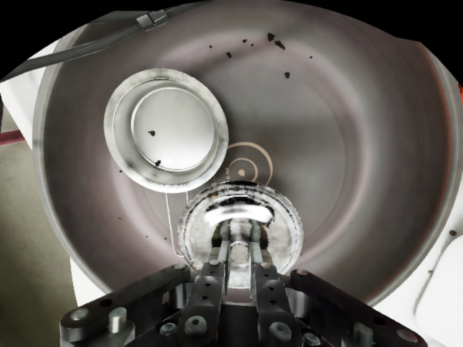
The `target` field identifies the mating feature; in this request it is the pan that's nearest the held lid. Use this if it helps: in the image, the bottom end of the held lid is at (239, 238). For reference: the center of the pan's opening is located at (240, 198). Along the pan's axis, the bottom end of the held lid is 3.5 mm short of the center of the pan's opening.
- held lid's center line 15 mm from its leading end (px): (239, 250)
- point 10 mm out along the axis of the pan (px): (240, 204)
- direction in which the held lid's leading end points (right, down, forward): [0.04, -0.33, 0.94]
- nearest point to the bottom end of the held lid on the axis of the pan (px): (240, 200)
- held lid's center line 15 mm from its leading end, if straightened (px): (239, 250)
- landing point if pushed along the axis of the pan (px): (239, 235)
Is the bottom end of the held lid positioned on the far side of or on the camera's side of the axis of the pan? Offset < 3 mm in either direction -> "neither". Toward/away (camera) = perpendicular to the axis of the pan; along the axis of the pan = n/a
far side
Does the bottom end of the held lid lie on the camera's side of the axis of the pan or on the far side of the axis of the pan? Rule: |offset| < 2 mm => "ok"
far side
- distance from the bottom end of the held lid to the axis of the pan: 33 mm
